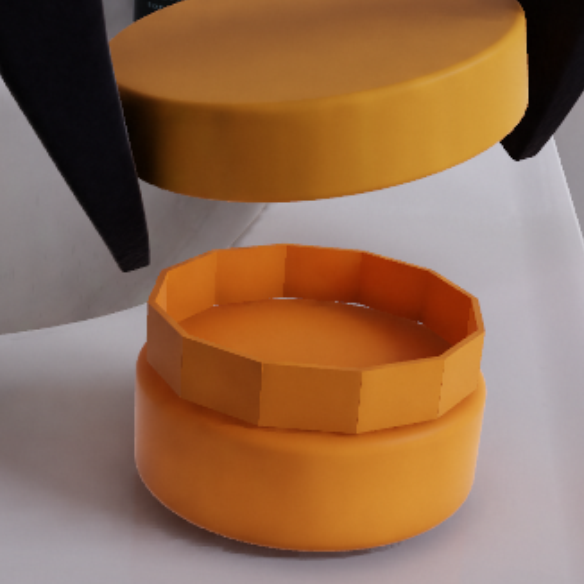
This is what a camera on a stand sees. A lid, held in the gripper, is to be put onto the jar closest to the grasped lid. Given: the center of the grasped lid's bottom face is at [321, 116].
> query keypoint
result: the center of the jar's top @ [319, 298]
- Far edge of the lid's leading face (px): [322, 51]
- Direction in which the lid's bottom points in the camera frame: [0.10, 0.83, 0.54]

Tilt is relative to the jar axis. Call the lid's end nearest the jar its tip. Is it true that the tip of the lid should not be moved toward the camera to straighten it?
No

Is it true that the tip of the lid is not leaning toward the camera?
Yes
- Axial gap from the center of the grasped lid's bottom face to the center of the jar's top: 38.0 mm
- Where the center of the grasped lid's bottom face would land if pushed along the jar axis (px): [307, 313]
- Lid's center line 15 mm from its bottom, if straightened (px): [328, 31]

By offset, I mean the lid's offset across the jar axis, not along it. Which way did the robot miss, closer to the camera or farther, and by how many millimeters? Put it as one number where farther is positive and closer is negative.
-7.8 mm
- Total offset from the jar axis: 8.1 mm
